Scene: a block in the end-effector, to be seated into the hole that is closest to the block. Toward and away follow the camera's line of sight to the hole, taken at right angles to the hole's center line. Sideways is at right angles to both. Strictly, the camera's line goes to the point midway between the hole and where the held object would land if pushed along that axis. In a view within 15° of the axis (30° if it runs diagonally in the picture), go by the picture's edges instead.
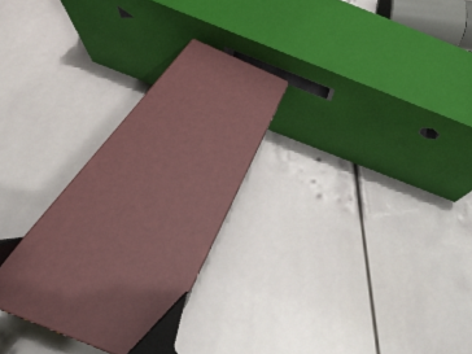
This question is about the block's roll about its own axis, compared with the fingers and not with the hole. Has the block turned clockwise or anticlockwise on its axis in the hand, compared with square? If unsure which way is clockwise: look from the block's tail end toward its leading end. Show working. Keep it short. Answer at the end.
Across its leading end, its midline runs from (193, 42) to (287, 86)
Square in the fingers, that would run from (193, 45) to (288, 83)
So it's rolled about 6° clockwise
Answer: Clockwise
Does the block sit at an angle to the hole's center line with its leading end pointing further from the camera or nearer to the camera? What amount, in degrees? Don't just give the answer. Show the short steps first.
If it were straight, the block would be seen about 60° from end-on
It's seen about 58° from end-on
Its tail end leans 60 - 58 = 2° nearer to the camera, so its leading end points further from the camera
Answer: Further, 2°
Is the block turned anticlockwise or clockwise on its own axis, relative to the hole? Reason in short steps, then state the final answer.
Across its leading end, its midline runs from (193, 42) to (287, 86)
Matched to the hole, that would run from (193, 46) to (288, 83)
So it's rolled about 6° clockwise
Answer: Clockwise
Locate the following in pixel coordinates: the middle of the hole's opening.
(278, 74)
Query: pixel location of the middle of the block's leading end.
(241, 64)
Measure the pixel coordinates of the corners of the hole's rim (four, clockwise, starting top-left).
(228, 48), (330, 88), (326, 99), (228, 60)
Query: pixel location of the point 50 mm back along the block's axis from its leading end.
(157, 194)
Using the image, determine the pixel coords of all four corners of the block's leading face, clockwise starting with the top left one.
(193, 36), (289, 81), (285, 91), (193, 48)
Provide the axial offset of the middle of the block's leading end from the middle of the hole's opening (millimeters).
1.8 mm
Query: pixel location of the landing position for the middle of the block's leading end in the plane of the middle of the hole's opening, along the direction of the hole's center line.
(243, 61)
